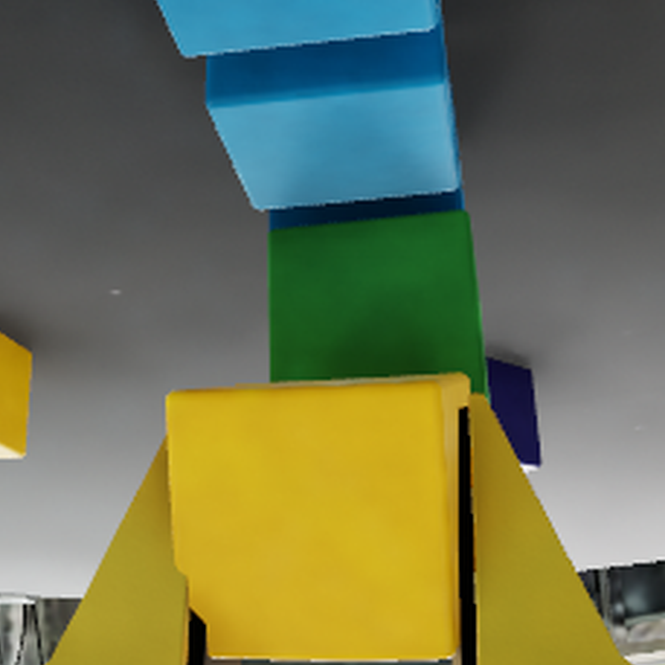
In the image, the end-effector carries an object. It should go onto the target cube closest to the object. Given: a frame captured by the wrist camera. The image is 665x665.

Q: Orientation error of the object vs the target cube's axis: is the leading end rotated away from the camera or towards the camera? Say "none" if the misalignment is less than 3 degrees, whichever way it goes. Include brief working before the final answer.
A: If it were straight, the object would be seen about 72° from end-on
It's seen about 91° from end-on
Its back end leans 91 - 72 = 19° away from the camera, so its leading end points towards the camera
Answer: Towards
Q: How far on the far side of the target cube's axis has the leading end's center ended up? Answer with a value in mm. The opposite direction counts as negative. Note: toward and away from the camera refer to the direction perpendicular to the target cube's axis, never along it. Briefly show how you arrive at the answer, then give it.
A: Leading end at (328, 382), target cube at (340, 152)
Gap along the axis ≈ 32.7 mm
Pushed straight on, it lands at (320, 141)
Its miss has a component of 12.0 px towards the camera
Scale that way ≈ 3.82 px/mm
Offset = 12.0 / 3.82 = 3.1 mm
Answer: -3.1
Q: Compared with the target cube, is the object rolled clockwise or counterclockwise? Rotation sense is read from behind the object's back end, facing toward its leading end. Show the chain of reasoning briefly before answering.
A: Across its leading end, its midline runs from (206, 386) to (456, 375)
Matched to the target cube, that would run from (203, 387) to (457, 375)
So it's rolled about 5° counterclockwise
Answer: Counterclockwise
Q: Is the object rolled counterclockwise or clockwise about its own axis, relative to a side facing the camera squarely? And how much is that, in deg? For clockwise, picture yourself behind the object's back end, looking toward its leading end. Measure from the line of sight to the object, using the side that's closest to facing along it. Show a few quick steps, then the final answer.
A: Across its leading end, its midline runs from (206, 386) to (456, 375)
Square to the camera, that would run from (200, 387) to (456, 374)
So it's rolled about 13° counterclockwise
Answer: 13 degrees counterclockwise
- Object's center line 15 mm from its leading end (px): (335, 508)
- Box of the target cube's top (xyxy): [201, 78, 460, 213]
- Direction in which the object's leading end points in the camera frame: [-0.06, -0.97, 0.23]
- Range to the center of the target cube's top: 15.1 cm
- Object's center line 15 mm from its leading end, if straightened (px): (333, 507)
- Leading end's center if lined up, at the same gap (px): (350, 389)
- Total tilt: 20 degrees
